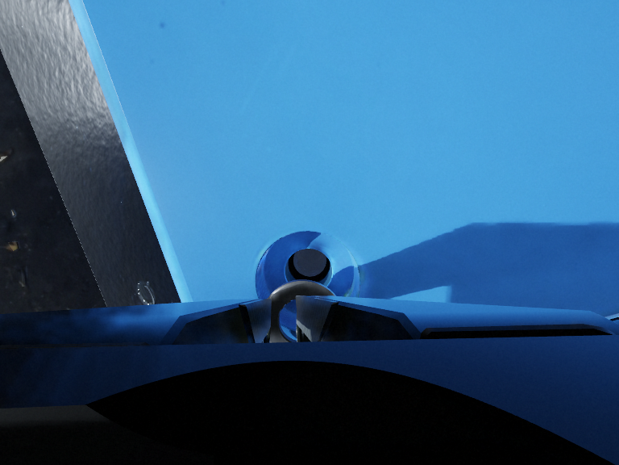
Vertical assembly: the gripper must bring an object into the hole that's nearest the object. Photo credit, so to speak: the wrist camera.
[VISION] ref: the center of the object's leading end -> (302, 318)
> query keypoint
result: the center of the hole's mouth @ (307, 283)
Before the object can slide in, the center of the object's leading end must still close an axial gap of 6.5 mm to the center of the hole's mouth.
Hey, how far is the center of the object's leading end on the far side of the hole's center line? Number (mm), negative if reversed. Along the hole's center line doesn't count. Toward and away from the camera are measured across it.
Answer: 11.5

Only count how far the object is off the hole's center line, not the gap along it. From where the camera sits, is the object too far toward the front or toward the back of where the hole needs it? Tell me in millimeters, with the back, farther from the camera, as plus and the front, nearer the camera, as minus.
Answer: +11.5 mm

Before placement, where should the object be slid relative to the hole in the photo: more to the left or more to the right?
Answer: It should be slid more to the right.

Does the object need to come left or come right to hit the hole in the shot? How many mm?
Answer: Right, 0.7 mm
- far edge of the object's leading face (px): (299, 357)
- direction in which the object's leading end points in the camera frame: [0.03, -0.13, 0.99]
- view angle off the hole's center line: 18.2°
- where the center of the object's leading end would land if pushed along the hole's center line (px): (303, 311)
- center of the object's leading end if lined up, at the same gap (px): (307, 288)
